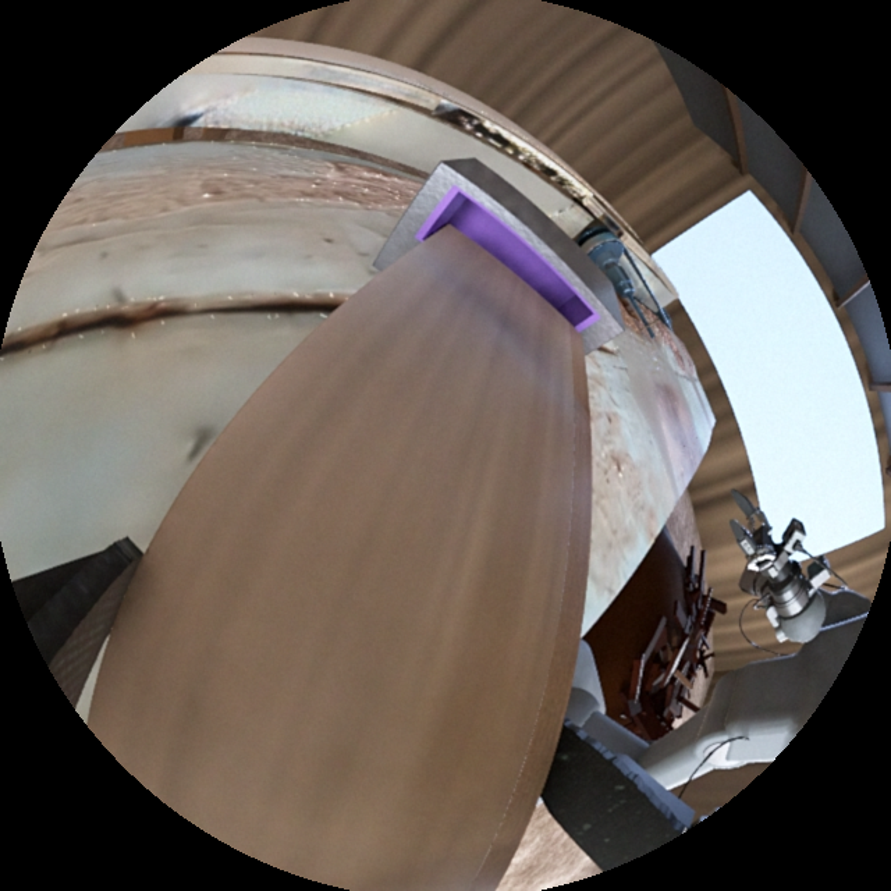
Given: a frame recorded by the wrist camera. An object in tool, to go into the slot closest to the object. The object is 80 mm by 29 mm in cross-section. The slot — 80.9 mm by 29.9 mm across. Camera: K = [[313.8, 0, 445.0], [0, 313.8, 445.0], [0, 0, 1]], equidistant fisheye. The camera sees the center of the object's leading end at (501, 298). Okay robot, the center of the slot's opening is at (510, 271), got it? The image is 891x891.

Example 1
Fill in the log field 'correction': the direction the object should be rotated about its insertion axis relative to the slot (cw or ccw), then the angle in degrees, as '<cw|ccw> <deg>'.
cw 2.0
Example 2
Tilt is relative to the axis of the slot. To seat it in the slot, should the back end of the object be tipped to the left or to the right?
left
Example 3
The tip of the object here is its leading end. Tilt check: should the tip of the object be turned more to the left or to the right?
right
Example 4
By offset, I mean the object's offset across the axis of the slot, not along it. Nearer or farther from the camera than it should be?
farther
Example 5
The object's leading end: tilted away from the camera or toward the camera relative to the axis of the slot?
away
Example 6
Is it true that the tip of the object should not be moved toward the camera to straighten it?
No
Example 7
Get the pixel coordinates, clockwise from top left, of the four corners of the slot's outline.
(458, 190), (594, 313), (548, 345), (421, 239)
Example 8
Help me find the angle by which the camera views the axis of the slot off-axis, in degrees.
22.7
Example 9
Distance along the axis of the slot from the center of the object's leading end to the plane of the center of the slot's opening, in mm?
2.2 mm
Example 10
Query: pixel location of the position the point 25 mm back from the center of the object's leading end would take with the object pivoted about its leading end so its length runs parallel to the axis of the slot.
(490, 324)
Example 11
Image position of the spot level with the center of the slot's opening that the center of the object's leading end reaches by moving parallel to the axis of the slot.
(502, 297)
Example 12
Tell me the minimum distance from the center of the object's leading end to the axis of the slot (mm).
14.1
